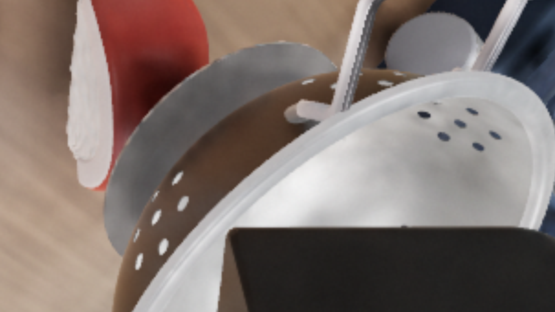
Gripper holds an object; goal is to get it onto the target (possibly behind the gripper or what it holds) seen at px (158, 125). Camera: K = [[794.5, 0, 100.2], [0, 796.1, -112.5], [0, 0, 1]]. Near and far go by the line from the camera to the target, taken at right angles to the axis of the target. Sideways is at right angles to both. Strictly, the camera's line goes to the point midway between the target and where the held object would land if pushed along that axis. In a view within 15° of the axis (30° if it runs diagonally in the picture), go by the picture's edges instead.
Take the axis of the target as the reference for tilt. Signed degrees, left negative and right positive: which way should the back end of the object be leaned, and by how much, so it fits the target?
+4.1°
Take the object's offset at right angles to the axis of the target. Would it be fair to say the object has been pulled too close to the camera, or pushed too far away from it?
pulled
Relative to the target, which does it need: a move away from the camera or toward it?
away
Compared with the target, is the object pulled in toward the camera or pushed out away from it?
Pulled in
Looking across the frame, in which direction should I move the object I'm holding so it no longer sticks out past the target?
To the left.
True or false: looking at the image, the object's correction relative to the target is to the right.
False
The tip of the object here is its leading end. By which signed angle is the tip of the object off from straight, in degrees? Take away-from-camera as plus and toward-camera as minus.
-5.7°
